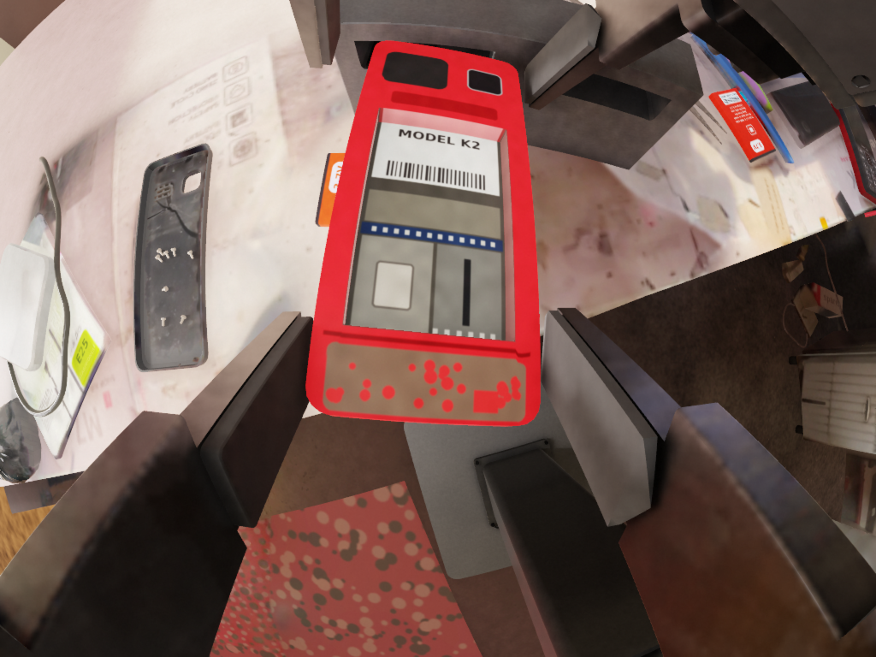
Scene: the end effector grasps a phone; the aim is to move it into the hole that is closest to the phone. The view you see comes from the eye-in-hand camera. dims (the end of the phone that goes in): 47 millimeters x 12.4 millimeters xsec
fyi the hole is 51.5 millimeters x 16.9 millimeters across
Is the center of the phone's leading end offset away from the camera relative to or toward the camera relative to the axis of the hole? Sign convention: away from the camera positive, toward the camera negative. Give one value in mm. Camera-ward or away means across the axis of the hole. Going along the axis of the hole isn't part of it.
-11.4

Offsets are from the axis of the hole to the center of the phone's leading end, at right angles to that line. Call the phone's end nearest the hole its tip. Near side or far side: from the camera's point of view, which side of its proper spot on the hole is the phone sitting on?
Near side

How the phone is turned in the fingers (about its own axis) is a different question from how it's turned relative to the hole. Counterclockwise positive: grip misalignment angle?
-10.3°

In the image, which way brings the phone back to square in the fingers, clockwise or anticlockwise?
anticlockwise

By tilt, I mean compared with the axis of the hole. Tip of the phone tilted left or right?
Left

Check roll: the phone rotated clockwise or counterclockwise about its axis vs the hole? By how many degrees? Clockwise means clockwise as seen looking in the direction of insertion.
clockwise, 10.0 deg

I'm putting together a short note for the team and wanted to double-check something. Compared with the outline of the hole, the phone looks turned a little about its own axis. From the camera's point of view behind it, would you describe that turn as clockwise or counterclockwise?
Clockwise

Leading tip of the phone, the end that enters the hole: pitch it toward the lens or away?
Toward the lens

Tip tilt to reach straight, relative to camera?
12.6° toward the camera.
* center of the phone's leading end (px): (444, 63)
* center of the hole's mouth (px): (423, 58)
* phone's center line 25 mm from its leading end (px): (441, 108)
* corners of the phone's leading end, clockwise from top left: (381, 39), (512, 63), (501, 89), (378, 67)
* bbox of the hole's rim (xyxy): [354, 40, 495, 80]
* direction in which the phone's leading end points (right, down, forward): [0.05, -0.96, 0.27]
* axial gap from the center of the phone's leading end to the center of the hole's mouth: 11.2 mm
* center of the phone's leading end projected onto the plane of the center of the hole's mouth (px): (449, 42)
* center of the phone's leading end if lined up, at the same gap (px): (418, 78)
